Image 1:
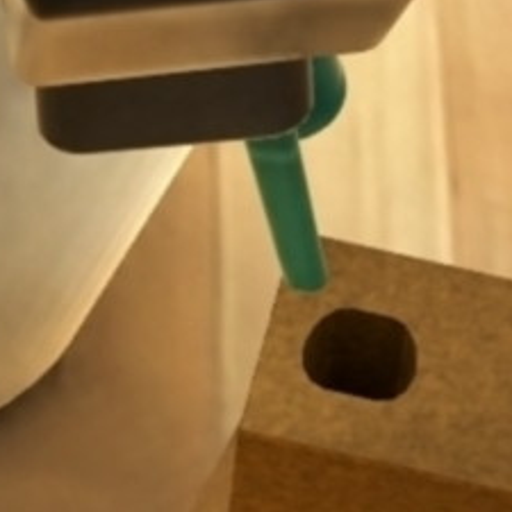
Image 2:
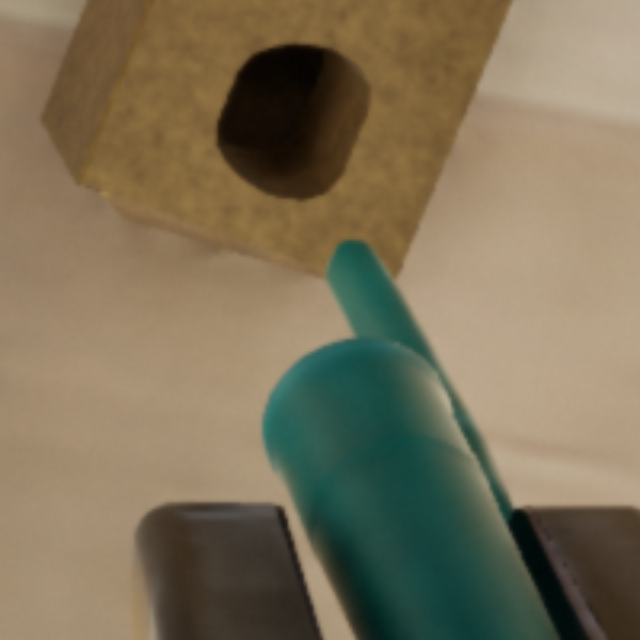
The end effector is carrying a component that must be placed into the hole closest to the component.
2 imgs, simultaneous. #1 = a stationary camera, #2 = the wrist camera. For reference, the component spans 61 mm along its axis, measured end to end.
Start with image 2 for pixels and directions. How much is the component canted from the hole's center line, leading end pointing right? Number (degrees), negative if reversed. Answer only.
-1
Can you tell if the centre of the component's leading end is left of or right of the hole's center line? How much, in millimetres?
Right, 0.9 mm
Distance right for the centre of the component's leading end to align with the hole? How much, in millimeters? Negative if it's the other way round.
-0.9
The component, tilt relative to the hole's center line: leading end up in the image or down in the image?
Up
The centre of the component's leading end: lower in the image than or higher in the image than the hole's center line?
Lower
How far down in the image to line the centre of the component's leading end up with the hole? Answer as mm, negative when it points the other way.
-5.6
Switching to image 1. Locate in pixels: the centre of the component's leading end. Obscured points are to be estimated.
x=308, y=286
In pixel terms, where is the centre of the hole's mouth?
x=361, y=353
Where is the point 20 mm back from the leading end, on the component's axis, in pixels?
x=278, y=160
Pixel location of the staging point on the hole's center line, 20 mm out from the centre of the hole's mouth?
x=378, y=225
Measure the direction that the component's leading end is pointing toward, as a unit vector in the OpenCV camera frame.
[0.13, 0.54, 0.83]
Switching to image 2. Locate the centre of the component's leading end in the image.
x=346, y=258
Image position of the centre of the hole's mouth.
x=292, y=119
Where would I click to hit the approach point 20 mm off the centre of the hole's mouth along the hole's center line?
x=360, y=195
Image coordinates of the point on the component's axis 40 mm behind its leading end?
x=521, y=618
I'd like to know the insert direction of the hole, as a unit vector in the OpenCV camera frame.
[-0.05, -0.22, 0.97]
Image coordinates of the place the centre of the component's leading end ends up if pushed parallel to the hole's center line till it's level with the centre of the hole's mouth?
x=303, y=206
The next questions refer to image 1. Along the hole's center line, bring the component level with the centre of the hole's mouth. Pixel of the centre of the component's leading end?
x=298, y=367
